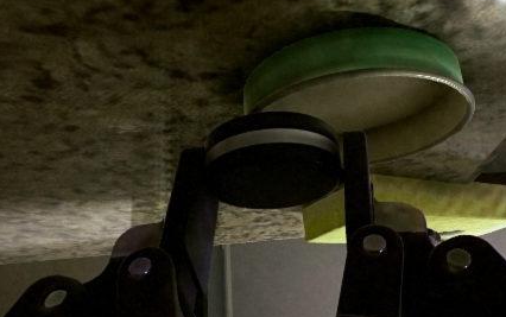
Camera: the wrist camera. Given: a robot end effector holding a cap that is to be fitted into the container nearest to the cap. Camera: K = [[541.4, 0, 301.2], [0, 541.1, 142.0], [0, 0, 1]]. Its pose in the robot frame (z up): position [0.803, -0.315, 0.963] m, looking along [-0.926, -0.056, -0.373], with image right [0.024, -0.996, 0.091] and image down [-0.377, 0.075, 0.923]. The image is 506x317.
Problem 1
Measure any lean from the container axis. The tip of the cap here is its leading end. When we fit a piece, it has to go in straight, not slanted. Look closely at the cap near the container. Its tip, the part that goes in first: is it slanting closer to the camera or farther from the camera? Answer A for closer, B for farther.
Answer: B
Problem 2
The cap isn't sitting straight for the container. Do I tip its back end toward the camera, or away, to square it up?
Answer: Away
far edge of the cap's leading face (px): [278, 170]
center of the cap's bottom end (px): [271, 143]
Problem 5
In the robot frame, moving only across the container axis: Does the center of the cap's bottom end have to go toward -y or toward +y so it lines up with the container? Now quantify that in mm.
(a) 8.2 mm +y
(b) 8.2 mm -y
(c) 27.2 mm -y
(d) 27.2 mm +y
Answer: c
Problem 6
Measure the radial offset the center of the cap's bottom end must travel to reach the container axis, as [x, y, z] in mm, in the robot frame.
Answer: [-6.0, -27.2, 0.0]
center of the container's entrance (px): [356, 131]
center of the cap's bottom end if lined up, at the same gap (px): [357, 144]
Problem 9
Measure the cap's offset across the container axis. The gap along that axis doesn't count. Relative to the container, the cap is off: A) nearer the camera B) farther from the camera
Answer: A
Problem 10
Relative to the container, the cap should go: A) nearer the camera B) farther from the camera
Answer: B
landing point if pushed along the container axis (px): [270, 129]
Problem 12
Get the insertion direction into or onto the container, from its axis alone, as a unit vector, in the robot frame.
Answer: [0.00, 0.00, -1.00]
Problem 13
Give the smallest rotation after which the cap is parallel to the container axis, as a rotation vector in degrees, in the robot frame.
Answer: [0, -5, 0]
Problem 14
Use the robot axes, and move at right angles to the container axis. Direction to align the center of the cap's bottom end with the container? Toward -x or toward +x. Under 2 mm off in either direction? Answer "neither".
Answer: -x
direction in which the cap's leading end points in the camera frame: [-0.08, -0.89, 0.45]
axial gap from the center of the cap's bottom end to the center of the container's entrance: 4.6 mm
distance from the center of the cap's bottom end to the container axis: 27.8 mm
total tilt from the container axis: 5°
